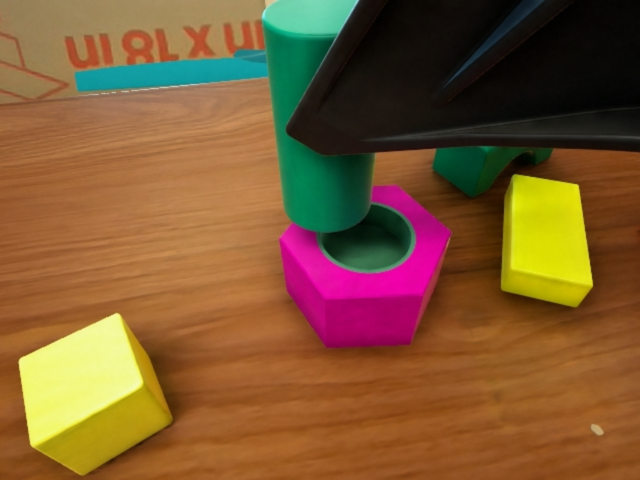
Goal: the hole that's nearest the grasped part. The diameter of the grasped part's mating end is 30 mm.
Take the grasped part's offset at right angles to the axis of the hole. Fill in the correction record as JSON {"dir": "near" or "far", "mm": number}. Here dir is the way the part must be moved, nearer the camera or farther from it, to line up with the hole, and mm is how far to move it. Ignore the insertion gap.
{"dir": "near", "mm": 3}

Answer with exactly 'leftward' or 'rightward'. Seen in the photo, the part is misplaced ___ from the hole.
leftward
